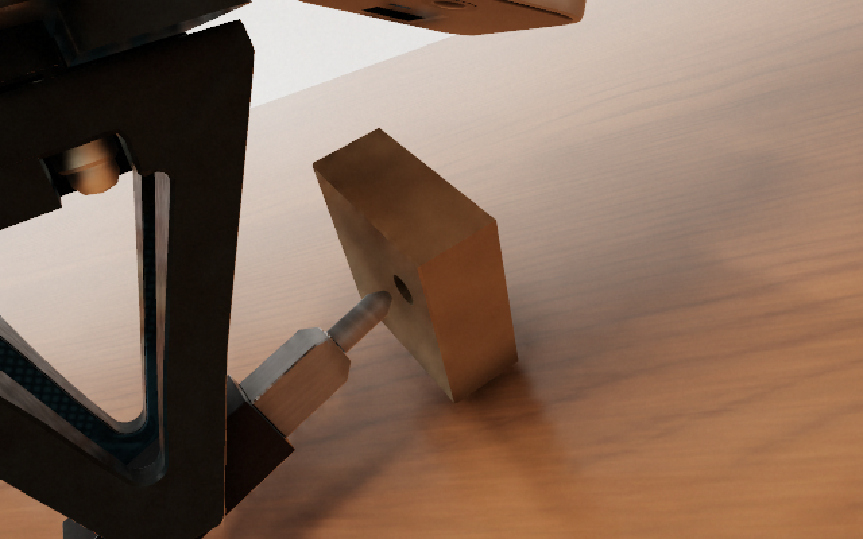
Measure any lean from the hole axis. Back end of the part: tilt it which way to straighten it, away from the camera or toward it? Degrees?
Toward the camera, 4°

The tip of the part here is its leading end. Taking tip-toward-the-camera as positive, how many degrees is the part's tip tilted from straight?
4 degrees

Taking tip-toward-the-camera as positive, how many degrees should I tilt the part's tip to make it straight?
-4 degrees

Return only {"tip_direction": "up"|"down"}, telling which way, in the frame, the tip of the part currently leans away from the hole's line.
{"tip_direction": "up"}

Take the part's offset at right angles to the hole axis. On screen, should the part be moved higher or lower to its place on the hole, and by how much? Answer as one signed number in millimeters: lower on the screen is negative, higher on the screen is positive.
-1 mm

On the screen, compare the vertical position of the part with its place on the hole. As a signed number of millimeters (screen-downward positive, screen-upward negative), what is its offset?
-1 mm
